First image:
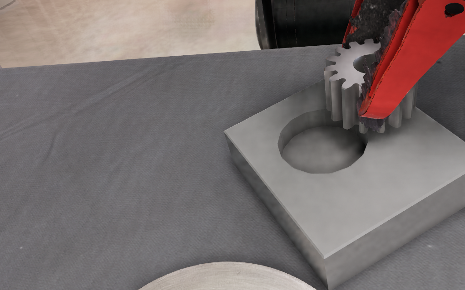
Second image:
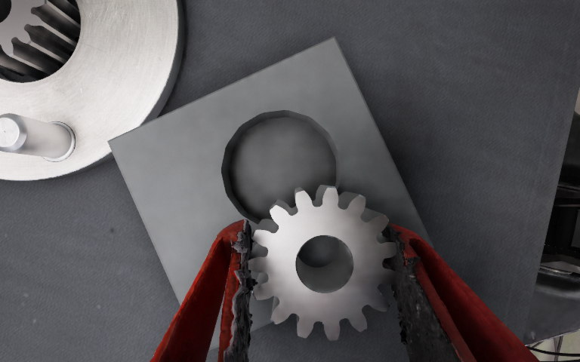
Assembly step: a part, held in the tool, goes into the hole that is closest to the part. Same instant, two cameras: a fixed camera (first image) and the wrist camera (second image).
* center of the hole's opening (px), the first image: (321, 139)
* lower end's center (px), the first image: (369, 104)
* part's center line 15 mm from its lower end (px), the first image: (370, 80)
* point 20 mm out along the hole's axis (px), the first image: (318, 110)
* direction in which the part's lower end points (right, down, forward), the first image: [0.19, 0.69, 0.70]
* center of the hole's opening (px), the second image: (281, 169)
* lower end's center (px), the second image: (317, 245)
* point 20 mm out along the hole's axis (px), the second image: (278, 166)
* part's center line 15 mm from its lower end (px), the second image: (321, 255)
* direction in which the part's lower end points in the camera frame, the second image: [0.00, 0.00, 1.00]
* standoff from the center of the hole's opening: 5.4 mm
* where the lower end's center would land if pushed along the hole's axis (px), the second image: (316, 243)
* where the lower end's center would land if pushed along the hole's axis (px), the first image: (370, 112)

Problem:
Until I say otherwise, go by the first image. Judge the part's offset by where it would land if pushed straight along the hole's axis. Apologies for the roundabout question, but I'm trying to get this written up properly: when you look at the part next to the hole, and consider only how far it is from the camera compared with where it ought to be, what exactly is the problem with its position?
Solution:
It's too far from the camera

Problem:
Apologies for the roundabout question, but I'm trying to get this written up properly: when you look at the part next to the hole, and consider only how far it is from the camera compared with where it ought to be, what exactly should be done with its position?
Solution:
Move it closer to the camera

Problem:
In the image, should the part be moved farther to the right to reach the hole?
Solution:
No

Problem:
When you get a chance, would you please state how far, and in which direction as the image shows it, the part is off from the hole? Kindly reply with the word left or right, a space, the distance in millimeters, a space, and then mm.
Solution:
right 24.3 mm

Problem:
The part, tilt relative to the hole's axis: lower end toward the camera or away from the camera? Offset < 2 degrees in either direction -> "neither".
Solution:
neither
